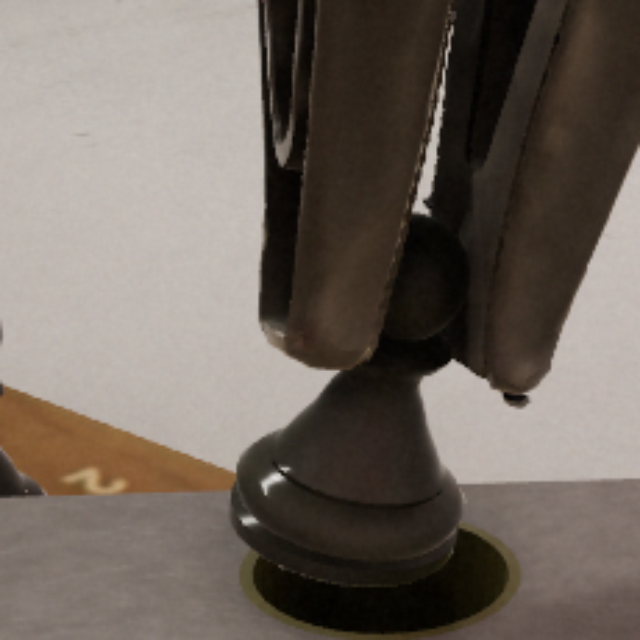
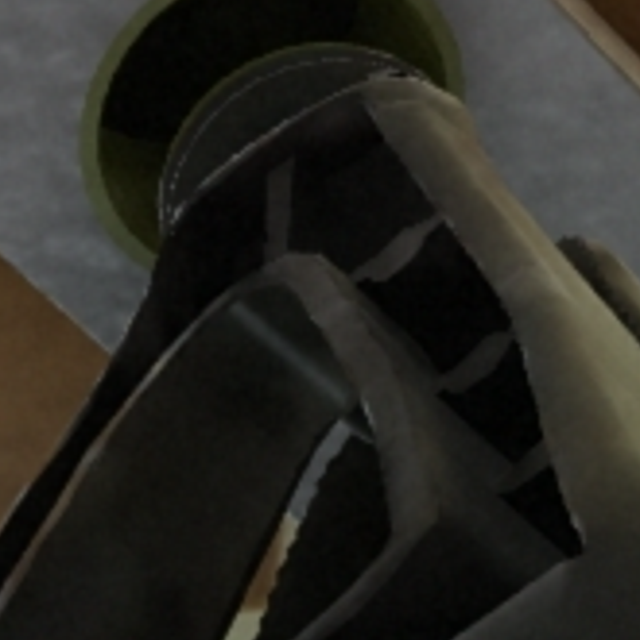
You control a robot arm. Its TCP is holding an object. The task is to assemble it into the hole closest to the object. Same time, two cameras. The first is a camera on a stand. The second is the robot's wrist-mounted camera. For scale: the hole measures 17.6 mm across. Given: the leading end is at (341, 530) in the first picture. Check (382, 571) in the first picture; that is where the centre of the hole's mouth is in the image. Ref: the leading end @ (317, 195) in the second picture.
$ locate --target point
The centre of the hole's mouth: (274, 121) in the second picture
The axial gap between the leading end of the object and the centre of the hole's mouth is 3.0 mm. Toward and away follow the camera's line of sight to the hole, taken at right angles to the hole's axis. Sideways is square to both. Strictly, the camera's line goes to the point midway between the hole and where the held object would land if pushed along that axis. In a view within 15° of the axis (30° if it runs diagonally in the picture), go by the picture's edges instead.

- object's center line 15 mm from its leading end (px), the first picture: (390, 338)
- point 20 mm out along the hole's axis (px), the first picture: (396, 306)
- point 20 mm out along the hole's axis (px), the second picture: (397, 333)
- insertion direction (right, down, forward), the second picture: [-0.28, -0.33, 0.90]
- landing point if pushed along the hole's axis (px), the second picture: (300, 166)
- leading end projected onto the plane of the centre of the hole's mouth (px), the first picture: (339, 568)
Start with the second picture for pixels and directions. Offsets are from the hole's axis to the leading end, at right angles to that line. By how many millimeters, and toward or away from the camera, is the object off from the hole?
3 mm away from the camera.
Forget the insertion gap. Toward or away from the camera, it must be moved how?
Toward the camera
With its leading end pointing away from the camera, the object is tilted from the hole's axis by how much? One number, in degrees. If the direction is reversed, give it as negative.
+10.5
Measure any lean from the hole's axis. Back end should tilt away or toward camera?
away
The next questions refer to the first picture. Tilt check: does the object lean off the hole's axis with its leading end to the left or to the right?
left
